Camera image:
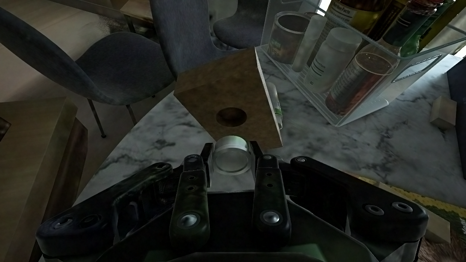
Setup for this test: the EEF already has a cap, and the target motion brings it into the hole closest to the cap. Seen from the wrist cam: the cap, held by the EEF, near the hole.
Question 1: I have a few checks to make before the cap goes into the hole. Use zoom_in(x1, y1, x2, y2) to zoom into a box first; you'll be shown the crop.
zoom_in(170, 80, 280, 190)
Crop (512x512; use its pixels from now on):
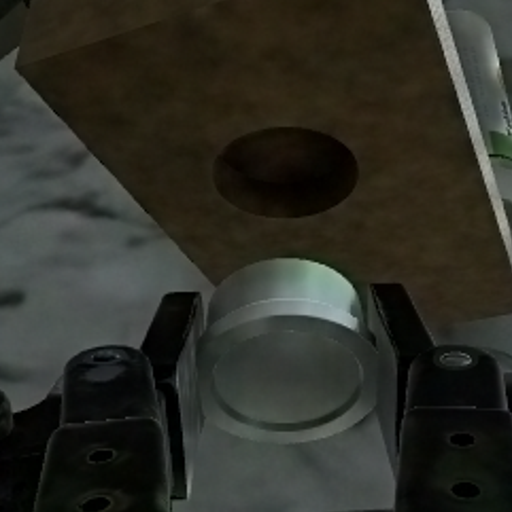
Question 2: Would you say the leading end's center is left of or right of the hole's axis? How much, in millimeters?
0 mm
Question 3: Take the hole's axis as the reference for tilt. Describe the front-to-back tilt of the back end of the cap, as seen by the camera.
Leaning toward the camera
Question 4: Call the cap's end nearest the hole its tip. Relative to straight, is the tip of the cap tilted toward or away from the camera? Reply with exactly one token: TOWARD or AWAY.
AWAY
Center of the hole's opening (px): x=285, y=176
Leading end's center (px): x=284, y=314
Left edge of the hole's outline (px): x=212, y=176
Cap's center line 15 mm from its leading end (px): x=286, y=376
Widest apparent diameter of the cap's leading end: 153 px
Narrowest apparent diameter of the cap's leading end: 108 px
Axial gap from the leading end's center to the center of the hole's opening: 33 mm
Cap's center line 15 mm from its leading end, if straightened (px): x=285, y=388
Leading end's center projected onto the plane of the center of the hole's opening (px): x=283, y=176
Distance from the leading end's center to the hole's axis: 0 mm
